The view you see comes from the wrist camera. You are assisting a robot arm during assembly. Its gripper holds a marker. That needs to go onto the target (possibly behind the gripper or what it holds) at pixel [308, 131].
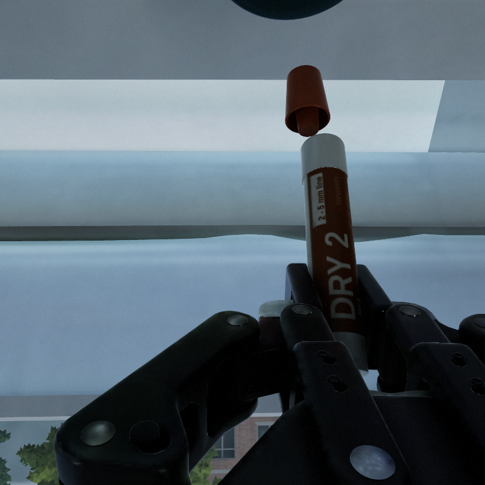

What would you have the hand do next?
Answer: Swing the marker's rear end 6 degrees farther from the camera, pivoting on its leading end. Shift the marker 0.005 m left. Then slide it straight on.
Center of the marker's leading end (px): (322, 147)
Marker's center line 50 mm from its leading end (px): (331, 257)
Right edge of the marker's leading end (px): (344, 144)
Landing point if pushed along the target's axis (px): (320, 132)
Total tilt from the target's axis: 6 degrees
